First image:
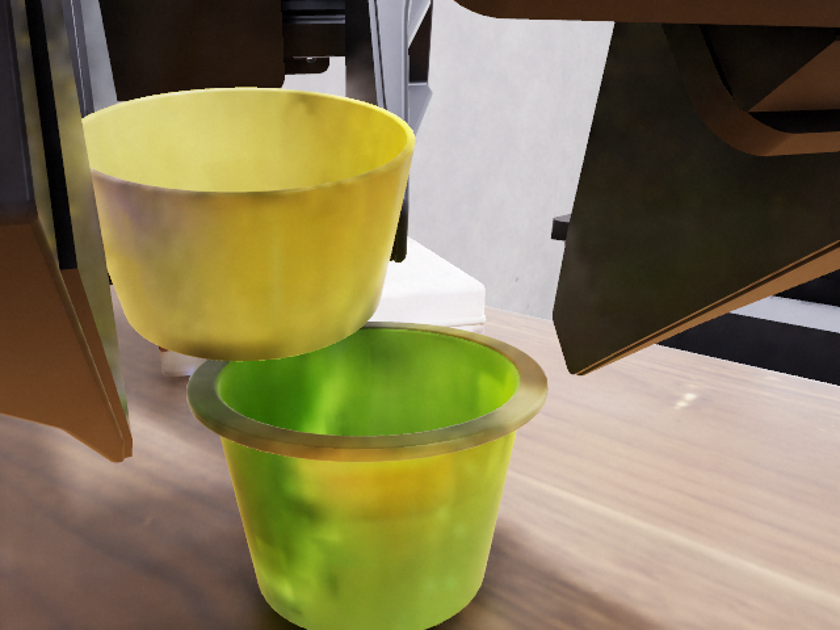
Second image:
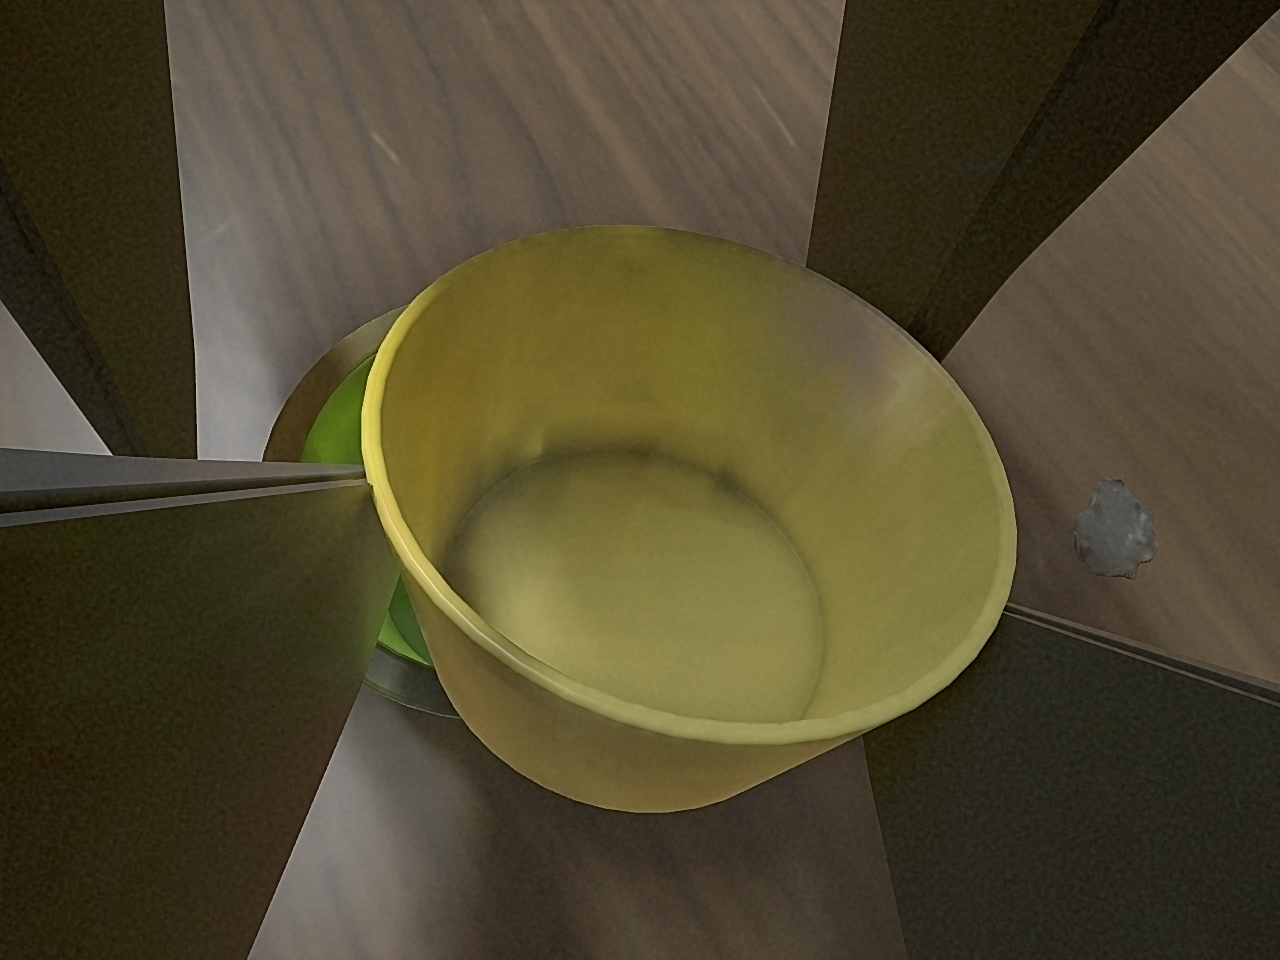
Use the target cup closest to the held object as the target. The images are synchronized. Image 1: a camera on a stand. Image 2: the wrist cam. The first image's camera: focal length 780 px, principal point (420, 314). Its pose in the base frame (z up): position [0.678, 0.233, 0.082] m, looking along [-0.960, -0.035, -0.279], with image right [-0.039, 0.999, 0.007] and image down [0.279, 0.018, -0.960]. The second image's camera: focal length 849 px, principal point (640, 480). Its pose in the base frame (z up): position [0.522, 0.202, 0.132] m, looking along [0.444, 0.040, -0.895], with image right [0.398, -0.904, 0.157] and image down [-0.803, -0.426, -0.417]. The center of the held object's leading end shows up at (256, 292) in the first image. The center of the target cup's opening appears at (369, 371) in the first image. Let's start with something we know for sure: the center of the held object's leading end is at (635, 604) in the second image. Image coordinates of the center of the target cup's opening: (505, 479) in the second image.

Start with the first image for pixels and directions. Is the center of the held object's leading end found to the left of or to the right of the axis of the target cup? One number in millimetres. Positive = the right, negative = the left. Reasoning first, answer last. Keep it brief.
Lower end at (256, 292), target cup at (369, 371)
Gap along the axis ≈ 9.8 mm
Pushed straight in, it lands at (259, 347)
Its miss has a component of 109.6 px to the left
Scale that way ≈ 6.06 px/mm
Offset = 109.6 / 6.06 = 18.1 mm
So: -18.1
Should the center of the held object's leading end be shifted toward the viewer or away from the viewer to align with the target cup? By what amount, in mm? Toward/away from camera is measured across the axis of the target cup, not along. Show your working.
The first image: lower end at (256, 292), target cup at (369, 371)
The second image: lower end at (635, 604), target cup at (505, 479)
Let g be the gap along the axis, d the offset away from the first image's camera, and s the offset to the right in the first image
s ≈ -18.1 mm
In the first image it looks 13.6 mm out along the axis: 0.94 g + 0.35 d + 0.03 s = 13.6
In the second image it looks -12.5 mm out along the axis: 0.42 g - 0.88 d + 0.24 s = -12.5
Solving: g = 9.8 mm, d = 14.0 mm
So: 14.0 mm toward
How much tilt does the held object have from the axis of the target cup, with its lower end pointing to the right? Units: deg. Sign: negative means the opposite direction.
0
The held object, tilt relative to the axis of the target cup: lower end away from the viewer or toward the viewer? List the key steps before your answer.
If it were straight, the held object would be seen about 76° from end-on
It's seen about 61° from end-on
Its rear end leans 76 - 61 = 15° toward the viewer, so its lower end points away from the viewer
So: away
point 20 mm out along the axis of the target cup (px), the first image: (368, 247)
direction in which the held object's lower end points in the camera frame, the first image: [-0.05, 0.86, 0.51]
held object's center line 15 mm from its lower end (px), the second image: (668, 519)
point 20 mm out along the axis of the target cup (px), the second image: (508, 395)
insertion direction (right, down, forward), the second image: [-0.16, 0.42, 0.89]
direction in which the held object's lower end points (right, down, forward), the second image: [-0.20, 0.62, 0.76]
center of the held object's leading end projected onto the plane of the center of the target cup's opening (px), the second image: (622, 629)
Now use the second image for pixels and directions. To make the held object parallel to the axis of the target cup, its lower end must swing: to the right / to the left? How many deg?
1 degree right
